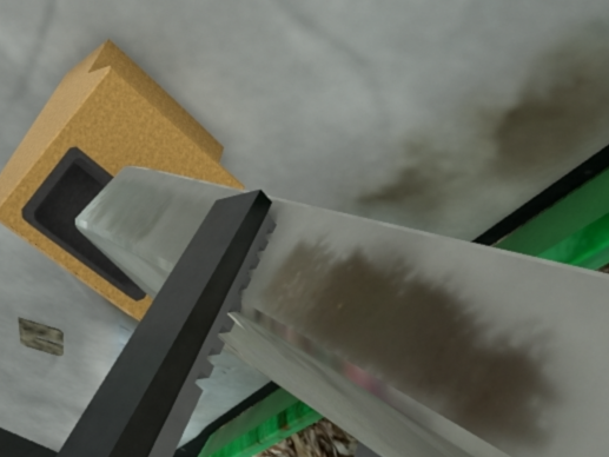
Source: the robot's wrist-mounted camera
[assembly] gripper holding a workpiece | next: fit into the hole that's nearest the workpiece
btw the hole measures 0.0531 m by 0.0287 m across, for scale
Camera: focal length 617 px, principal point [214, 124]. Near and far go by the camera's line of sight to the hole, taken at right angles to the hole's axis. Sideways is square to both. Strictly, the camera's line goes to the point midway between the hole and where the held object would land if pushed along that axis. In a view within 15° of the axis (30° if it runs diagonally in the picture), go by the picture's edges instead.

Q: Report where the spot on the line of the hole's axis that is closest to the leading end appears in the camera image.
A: [143, 236]
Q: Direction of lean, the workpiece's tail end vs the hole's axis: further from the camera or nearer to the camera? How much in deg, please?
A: Nearer, 1°
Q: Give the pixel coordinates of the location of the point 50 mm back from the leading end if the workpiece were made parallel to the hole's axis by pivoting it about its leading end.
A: [216, 259]
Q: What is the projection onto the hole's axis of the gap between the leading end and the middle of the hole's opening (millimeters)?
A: 34.8 mm
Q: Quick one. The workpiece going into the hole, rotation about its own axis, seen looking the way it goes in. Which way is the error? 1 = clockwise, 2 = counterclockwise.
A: 1
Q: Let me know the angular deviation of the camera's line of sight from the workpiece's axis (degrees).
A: 24°
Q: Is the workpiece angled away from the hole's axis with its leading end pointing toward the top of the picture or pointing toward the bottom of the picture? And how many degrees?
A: Up, 4°
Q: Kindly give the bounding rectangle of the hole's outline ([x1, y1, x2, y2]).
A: [29, 155, 175, 294]
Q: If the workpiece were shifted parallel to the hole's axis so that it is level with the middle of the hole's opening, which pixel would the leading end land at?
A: [106, 226]
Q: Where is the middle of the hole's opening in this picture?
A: [107, 226]
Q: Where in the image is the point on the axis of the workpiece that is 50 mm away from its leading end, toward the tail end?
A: [209, 271]
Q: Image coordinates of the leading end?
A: [142, 237]
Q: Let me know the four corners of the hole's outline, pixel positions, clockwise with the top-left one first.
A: [77, 155], [175, 234], [135, 294], [29, 217]
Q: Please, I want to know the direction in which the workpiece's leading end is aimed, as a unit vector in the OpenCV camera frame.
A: [-0.46, -0.02, 0.89]
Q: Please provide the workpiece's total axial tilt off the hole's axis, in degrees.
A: 4°
